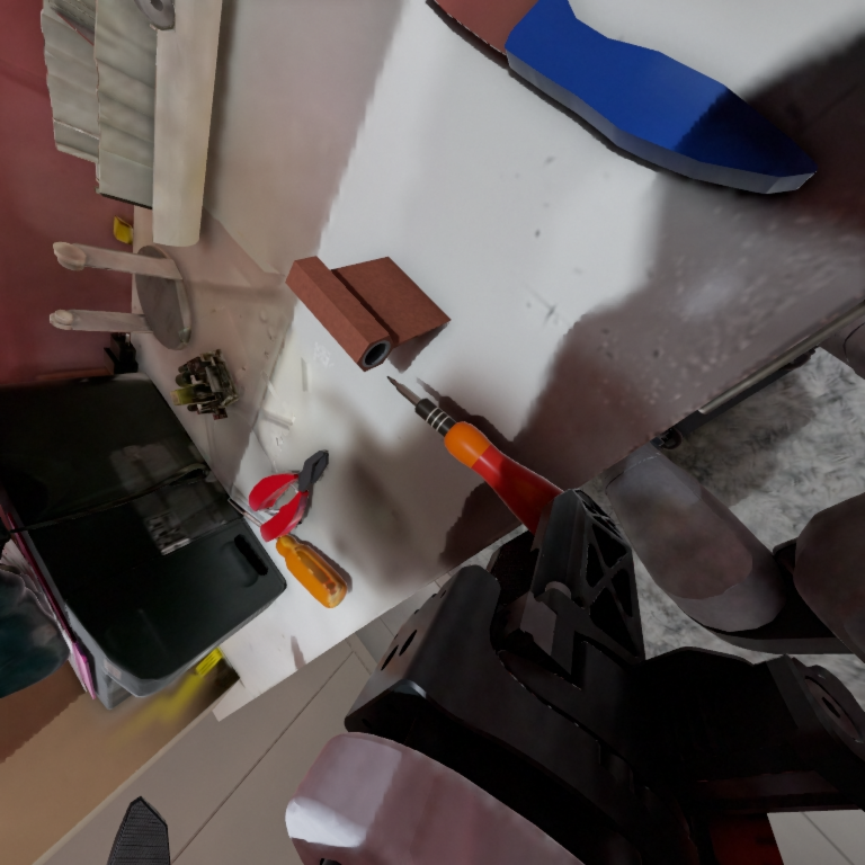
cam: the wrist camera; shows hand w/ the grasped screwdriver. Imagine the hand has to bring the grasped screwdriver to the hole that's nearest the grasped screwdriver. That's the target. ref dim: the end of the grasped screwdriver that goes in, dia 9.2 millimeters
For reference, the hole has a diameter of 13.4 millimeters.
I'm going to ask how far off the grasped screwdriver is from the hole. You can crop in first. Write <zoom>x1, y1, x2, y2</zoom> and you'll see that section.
<zoom>320, 310, 440, 430</zoom>
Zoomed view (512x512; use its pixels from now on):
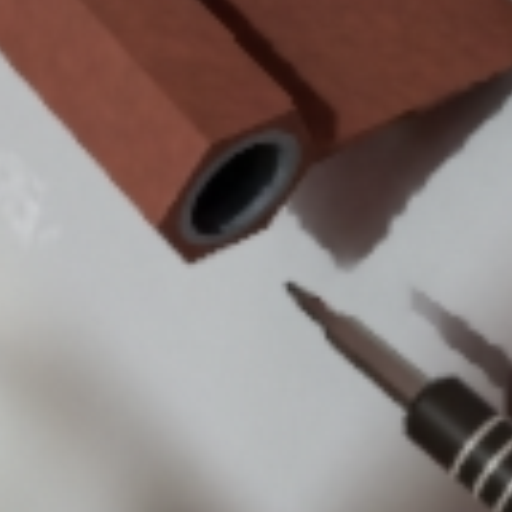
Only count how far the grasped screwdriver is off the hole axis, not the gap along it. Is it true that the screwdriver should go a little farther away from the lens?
No
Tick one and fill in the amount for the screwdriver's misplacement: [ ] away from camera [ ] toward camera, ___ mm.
Away from camera, 10.1 mm
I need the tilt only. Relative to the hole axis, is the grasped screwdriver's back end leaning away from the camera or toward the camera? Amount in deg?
2° toward
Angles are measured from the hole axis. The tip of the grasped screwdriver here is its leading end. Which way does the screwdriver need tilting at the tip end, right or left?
Right
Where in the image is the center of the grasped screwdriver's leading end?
(286, 283)
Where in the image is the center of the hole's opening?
(240, 189)
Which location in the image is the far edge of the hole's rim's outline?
(259, 211)
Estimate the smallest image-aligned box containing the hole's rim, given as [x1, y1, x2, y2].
[190, 141, 289, 235]
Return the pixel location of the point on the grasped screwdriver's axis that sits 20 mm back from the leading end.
(411, 389)
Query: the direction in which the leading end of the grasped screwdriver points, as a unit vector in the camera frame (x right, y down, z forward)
[-0.74, -0.64, 0.21]
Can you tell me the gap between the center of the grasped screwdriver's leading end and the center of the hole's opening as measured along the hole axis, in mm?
7.2
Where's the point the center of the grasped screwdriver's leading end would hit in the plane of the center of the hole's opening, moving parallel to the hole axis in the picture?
(247, 240)
